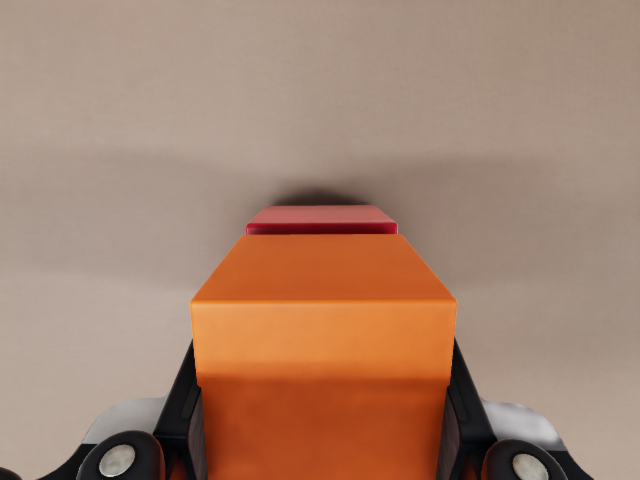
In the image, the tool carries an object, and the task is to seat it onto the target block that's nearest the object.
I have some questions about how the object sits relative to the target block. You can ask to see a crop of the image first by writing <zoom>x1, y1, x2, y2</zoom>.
<zoom>160, 170, 460, 470</zoom>
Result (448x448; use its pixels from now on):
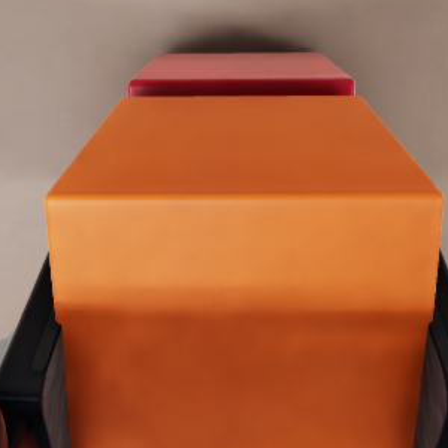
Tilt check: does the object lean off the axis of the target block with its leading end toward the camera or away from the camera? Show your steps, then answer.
If it were straight, the object would be seen about 22° from end-on
It's seen about 25° from end-on
Its tail end leans 25 - 22 = 3° away from the camera, so its leading end points toward the camera
Answer: toward
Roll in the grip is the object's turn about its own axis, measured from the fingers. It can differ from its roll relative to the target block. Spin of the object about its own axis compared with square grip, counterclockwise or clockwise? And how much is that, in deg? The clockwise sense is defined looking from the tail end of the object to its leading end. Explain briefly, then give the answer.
Across its leading end, its midline runs from (127, 206) to (356, 205)
Square in the fingers, that would run from (127, 204) to (356, 208)
So it's rolled about 1° counterclockwise
Answer: counterclockwise, 1 degree
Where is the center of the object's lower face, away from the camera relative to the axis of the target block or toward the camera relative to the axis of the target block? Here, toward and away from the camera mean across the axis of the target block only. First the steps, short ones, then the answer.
Leading end at (242, 206), target block at (242, 188)
Gap along the axis ≈ 2.7 mm
Pushed straight on, it lands at (241, 201)
Its miss has a component of 12.9 px away from the camera
Scale that way ≈ 4.33 px/mm
Offset = 12.9 / 4.33 = 3.0 mm
Answer: away
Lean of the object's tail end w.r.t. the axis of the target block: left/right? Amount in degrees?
left, 1 degree
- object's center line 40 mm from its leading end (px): (243, 323)
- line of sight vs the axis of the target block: 20 degrees
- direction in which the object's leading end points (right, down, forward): [0.00, -0.26, 0.97]
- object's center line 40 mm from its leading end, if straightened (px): (246, 309)
